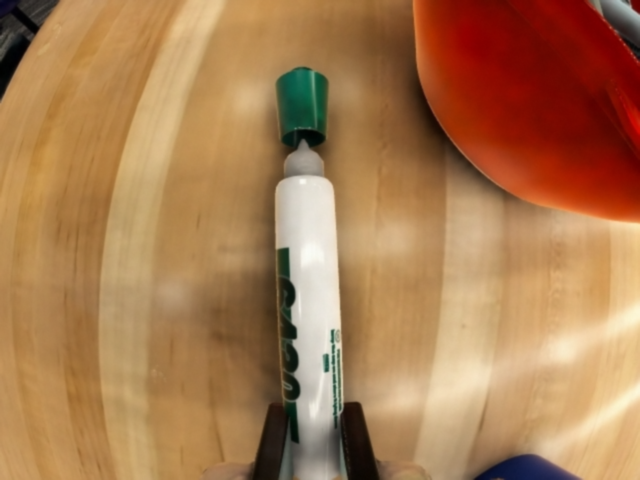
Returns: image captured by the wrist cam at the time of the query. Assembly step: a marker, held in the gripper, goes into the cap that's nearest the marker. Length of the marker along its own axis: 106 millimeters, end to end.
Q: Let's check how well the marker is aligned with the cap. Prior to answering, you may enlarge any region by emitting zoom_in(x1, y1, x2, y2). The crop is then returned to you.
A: zoom_in(180, 60, 380, 260)
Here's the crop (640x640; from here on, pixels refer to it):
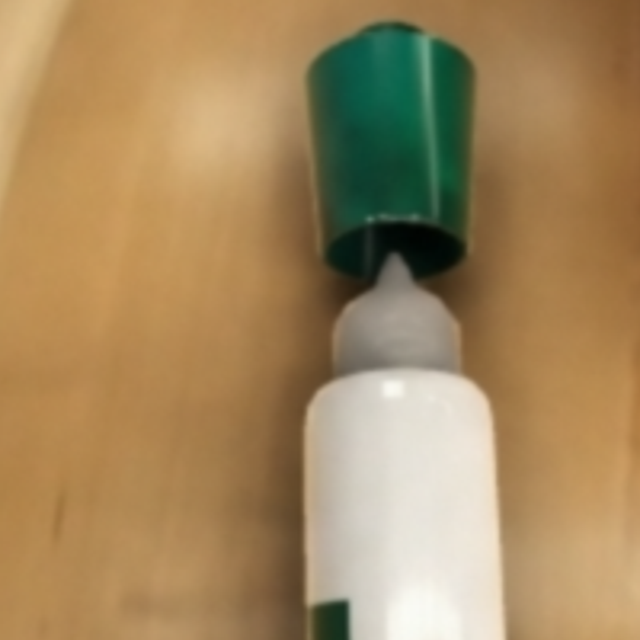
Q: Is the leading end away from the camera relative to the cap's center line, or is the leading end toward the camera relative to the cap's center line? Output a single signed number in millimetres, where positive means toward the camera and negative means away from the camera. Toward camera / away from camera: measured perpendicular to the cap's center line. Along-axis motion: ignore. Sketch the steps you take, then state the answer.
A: Leading end at (394, 255), cap at (394, 253)
Gap along the axis ≈ 1.3 mm
Pushed straight in, it lands at (394, 243)
Its miss has a component of 10.0 px toward the camera
Scale that way ≈ 4.39 px/mm
Offset = 10.0 / 4.39 = 2.3 mm
Answer: 2.3
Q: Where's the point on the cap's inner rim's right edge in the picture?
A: (464, 252)
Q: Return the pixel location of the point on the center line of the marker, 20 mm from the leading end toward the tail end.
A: (399, 448)
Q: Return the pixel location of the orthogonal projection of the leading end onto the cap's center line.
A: (395, 265)
